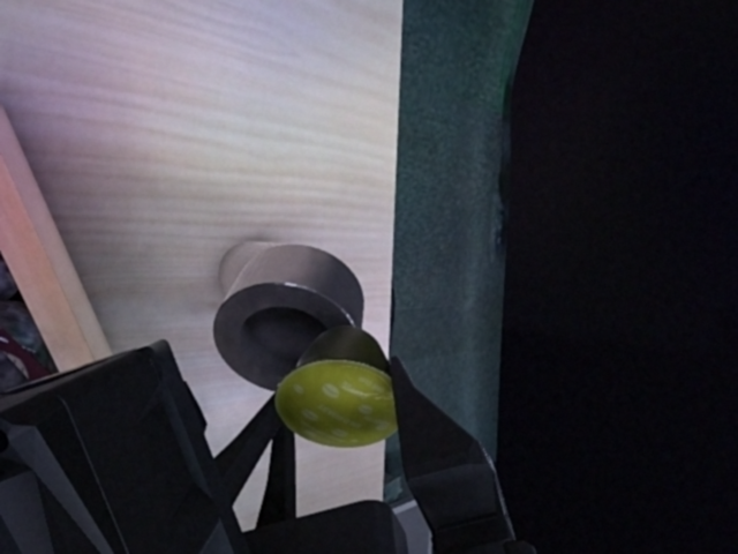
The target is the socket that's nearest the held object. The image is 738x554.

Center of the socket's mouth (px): (286, 344)
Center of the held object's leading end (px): (347, 347)
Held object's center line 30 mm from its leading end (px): (342, 398)
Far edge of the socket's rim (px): (281, 377)
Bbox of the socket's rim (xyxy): [239, 306, 333, 378]
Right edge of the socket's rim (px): (333, 354)
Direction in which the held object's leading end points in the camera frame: [0.03, -0.55, 0.84]
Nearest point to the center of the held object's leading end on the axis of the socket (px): (286, 345)
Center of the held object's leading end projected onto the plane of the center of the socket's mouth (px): (347, 347)
